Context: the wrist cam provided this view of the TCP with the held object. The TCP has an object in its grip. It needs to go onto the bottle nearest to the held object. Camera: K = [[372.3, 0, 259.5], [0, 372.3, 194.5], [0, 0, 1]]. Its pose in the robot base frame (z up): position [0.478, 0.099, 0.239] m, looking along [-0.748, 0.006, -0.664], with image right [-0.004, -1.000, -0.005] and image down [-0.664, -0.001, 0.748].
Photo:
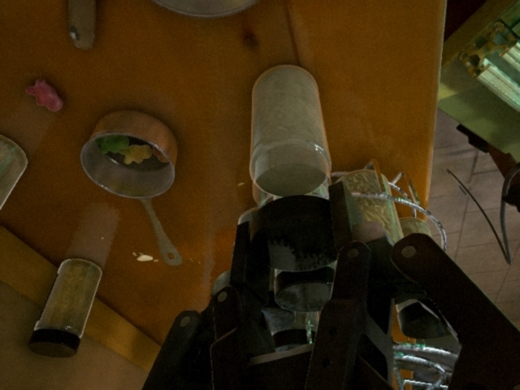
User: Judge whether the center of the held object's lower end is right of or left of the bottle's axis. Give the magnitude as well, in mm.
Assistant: right, 2 mm
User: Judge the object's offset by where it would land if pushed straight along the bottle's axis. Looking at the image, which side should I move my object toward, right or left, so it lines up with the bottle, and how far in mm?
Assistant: Left, 2 mm
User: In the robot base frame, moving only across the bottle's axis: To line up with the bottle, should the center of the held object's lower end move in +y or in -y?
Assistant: +y
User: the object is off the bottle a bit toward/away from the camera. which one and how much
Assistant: away, 3 mm
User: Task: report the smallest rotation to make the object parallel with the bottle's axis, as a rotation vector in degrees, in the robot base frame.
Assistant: [-1, 0, 0]
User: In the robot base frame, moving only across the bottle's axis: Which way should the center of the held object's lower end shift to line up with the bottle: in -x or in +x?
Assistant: +x
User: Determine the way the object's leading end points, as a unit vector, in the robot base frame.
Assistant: [0.00, 0.01, -1.00]
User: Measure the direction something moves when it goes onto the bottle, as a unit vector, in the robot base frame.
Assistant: [0.00, 0.00, -1.00]
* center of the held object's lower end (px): x=297, y=225
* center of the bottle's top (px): x=290, y=173
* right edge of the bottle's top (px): x=326, y=171
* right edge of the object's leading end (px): x=345, y=222
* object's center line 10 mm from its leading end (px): x=299, y=243
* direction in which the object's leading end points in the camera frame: [-0.01, -0.75, 0.66]
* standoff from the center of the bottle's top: 32 mm
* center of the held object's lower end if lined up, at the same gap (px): x=294, y=222
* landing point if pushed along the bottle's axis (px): x=293, y=177
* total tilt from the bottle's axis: 1 degree
